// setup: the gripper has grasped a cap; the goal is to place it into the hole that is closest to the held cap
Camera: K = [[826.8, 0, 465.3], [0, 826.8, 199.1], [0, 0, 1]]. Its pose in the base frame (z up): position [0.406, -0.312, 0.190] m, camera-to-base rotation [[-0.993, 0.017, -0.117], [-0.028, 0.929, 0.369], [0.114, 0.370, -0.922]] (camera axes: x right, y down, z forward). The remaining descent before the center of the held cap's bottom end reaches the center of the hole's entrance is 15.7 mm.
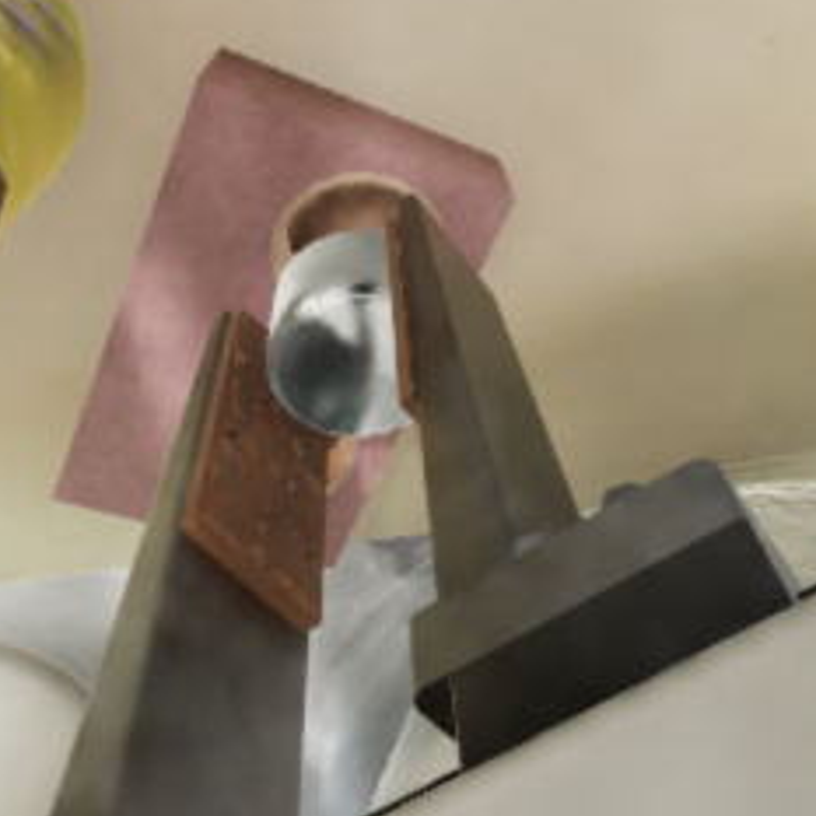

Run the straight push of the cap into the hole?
Not yet. Swing the cap's tail end 4° nearer to the camera, pivoting on its leading end. Move the cap 2.2 mm nearer to the camera. Then slide it straight in.

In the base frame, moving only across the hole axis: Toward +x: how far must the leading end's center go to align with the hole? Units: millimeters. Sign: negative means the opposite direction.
-0.3

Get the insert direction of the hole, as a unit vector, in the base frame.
[0.00, 0.00, -1.00]

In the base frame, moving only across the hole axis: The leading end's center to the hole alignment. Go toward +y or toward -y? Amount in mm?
-y, 2.2 mm

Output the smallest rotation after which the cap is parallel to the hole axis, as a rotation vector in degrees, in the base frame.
[4, 1, 0]

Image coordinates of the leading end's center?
(359, 303)

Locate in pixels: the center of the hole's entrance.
(360, 254)

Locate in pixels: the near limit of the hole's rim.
(361, 181)

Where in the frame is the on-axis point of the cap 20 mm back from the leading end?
(360, 371)

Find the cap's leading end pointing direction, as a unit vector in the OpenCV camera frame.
[-0.12, -0.43, 0.89]

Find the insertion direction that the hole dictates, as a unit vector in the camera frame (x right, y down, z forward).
[-0.11, -0.37, 0.92]

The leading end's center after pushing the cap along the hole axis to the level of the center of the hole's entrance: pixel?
(359, 264)

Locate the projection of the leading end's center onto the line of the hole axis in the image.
(360, 292)
